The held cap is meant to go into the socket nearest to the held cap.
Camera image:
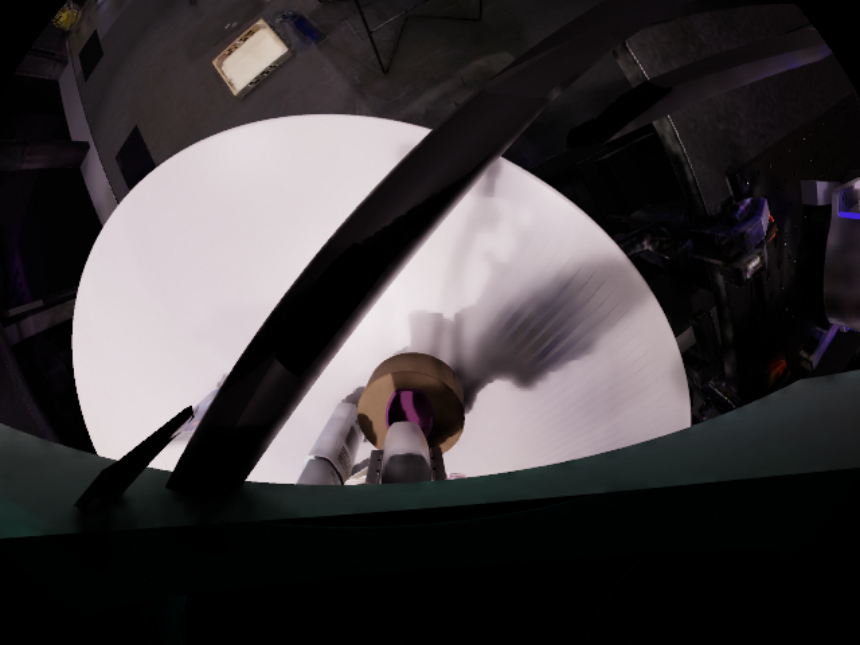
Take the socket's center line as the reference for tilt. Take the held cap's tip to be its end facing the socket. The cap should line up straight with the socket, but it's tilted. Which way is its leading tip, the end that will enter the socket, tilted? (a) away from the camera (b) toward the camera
a

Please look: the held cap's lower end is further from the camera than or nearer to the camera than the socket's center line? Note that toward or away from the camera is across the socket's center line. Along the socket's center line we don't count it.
Further

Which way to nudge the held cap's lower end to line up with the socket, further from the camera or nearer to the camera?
Nearer

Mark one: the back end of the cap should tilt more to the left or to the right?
left

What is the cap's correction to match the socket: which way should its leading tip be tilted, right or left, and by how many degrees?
Right, 6 degrees

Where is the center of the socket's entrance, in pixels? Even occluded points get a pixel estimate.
(410, 420)

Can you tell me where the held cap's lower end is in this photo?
(405, 453)

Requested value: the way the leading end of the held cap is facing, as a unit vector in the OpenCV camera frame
[-0.10, -0.06, 0.99]

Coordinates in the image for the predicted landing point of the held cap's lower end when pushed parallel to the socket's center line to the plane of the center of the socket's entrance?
(409, 431)

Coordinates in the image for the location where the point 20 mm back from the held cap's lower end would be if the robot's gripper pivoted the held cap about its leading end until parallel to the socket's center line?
(401, 474)
